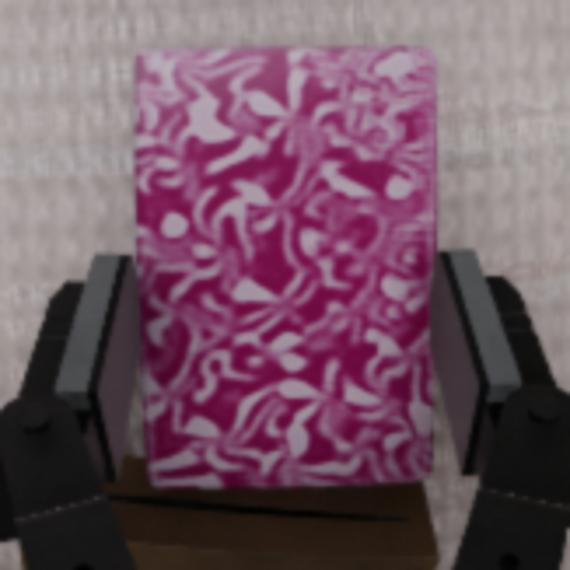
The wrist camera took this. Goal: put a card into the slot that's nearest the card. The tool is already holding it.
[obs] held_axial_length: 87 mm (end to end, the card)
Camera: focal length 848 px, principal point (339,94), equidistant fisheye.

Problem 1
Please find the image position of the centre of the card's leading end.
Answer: (291,487)
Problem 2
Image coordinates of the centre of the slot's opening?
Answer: (241,509)
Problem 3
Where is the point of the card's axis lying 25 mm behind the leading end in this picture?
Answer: (288,371)
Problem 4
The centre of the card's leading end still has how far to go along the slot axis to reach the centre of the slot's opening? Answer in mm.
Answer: 10.0 mm
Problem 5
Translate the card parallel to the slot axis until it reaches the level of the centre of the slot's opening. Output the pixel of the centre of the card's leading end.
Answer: (283,515)
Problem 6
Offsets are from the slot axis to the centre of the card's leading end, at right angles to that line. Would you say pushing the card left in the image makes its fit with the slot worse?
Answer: No
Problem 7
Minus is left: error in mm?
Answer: 8.6 mm
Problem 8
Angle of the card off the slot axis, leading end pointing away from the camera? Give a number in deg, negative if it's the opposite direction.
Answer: -26
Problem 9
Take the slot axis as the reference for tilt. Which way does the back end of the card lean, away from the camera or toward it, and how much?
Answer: Away from the camera, 26 degrees.
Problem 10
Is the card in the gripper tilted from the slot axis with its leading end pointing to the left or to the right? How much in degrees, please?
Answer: 14 deg right
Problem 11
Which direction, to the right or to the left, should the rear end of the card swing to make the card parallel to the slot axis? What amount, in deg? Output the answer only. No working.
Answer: 14 deg right
